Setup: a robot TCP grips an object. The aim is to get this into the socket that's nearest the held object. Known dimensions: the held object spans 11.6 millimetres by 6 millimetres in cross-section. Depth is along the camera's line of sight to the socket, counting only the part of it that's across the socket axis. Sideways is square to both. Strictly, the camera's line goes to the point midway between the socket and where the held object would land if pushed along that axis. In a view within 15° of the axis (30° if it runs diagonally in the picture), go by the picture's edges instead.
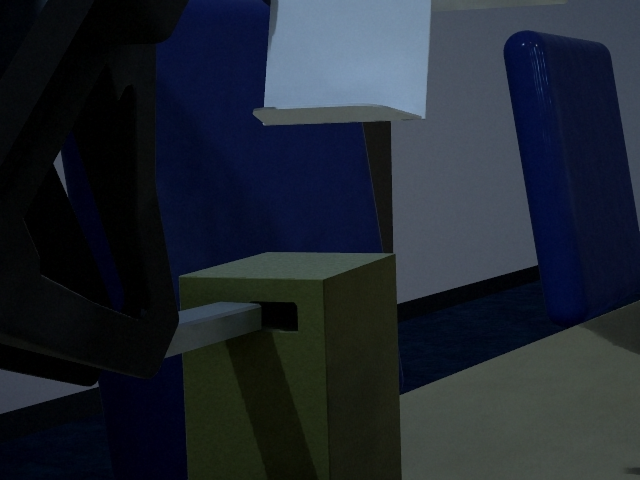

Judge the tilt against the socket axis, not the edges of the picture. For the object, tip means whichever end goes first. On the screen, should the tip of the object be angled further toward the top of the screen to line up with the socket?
Yes
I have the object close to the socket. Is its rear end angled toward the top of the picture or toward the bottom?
Top
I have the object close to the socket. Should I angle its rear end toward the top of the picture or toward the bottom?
Bottom
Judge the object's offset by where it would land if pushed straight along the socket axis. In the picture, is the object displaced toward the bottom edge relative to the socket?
No
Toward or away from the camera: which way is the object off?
Away from the camera
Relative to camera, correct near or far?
Near
